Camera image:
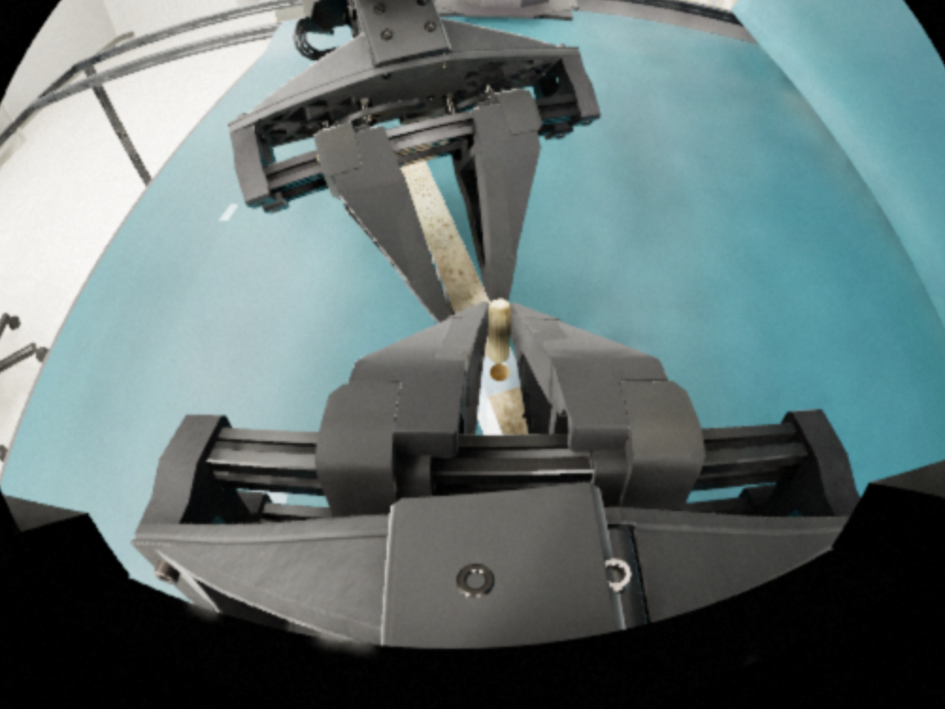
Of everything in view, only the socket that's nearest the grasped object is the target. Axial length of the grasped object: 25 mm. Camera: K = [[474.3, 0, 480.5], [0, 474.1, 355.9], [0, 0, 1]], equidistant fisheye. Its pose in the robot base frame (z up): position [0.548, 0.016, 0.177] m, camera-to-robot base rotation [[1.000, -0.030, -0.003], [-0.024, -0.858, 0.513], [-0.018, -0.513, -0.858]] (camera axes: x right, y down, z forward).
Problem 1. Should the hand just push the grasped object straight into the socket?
Not yet. Swing the grasped object's top 18 degrees nearer to the camera, pivoting on its leading end. Shift the grasped object 1 mm to the right and 1 mm nearer to the camera. Then push it straight in.

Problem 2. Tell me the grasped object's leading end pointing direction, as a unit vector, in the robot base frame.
[-0.02, -0.31, -0.95]

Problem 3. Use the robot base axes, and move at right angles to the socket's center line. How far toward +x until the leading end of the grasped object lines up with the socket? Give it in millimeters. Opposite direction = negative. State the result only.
1

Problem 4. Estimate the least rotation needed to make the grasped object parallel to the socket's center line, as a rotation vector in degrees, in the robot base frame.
[18, -1, 0]

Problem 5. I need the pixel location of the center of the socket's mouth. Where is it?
x=499, y=372

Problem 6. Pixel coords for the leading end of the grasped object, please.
x=498, y=358

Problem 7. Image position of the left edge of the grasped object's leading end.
x=488, y=358

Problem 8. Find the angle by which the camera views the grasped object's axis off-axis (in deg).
49

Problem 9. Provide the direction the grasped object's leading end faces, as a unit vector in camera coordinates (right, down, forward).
[0.00, 0.76, 0.65]

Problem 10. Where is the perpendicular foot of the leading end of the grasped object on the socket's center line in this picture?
x=500, y=359

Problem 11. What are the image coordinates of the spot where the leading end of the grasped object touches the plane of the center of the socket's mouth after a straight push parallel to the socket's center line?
x=498, y=370

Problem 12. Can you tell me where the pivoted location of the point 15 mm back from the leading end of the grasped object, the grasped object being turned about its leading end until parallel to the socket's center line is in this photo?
x=499, y=336

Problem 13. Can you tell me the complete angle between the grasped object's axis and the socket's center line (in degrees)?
18
